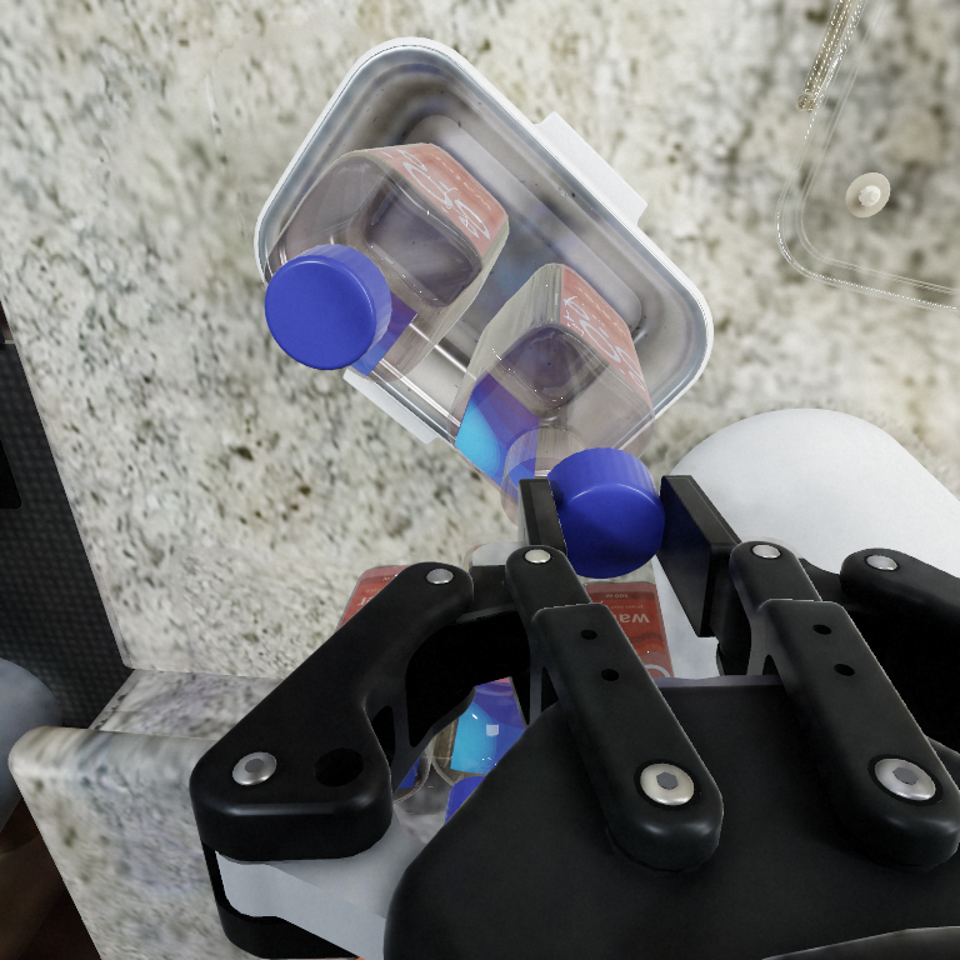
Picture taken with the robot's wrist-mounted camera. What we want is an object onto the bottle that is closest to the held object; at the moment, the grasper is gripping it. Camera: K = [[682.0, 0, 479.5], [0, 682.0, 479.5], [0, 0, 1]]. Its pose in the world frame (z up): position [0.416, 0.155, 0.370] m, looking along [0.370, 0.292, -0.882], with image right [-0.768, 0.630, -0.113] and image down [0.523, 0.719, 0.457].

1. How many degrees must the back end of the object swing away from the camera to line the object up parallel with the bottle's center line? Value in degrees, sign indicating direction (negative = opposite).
-6
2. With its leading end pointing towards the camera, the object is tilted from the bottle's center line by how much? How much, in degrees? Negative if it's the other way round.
6
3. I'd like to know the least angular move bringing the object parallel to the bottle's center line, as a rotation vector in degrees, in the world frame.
[8, 2, 0]
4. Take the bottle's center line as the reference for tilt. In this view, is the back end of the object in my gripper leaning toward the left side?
No
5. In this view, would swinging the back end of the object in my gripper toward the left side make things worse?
No
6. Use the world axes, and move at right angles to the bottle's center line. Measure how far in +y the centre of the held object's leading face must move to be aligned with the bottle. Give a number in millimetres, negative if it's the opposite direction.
-4
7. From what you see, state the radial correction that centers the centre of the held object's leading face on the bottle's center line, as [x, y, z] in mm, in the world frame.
[14.7, -3.9, 0.0]
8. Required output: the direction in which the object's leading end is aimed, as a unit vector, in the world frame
[0.04, -0.15, -0.99]
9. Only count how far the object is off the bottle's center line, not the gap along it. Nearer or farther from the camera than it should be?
nearer
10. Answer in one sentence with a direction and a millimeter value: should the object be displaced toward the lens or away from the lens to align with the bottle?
It should be displaced 5 mm away from the lens.
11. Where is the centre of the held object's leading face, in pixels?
[596, 497]
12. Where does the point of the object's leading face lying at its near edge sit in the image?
[598, 447]
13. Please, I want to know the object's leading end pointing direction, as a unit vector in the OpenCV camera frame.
[-0.01, -0.54, 0.84]
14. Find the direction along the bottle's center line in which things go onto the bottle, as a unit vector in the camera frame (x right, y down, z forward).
[0.11, -0.46, 0.88]
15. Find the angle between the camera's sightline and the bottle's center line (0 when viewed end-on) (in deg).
29°
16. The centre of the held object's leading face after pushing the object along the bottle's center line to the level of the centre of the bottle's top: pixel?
[595, 480]
